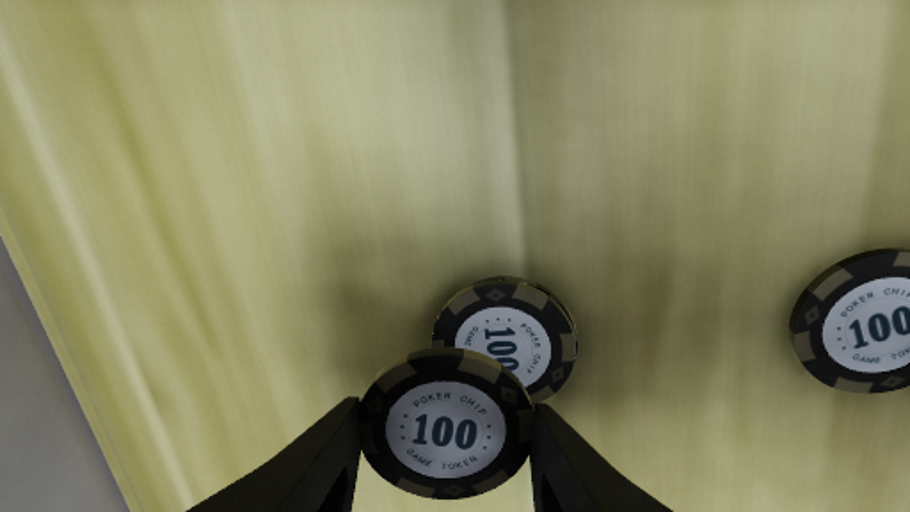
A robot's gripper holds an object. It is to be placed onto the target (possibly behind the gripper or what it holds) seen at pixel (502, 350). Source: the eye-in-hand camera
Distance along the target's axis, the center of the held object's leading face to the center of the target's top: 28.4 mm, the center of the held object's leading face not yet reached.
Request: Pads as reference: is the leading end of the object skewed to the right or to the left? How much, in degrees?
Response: Unclear from this view: somewhere between 19° left and 10° right. I'd look again from closer, or from another side.

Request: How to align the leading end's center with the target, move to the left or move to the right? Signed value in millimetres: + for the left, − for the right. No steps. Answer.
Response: -11.0

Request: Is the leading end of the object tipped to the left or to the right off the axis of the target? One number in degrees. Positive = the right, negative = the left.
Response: -7

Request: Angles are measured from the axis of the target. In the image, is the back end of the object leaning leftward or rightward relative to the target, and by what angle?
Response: Rightward, 7°

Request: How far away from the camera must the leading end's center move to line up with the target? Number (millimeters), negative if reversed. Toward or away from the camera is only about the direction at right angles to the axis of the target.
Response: -4.0

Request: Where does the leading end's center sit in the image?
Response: x=446, y=422

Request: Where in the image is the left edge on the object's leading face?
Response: x=358, y=413

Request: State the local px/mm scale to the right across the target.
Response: 3.6

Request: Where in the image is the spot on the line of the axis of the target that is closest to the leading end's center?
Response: x=496, y=417

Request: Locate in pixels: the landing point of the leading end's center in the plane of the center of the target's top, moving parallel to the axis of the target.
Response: x=461, y=356
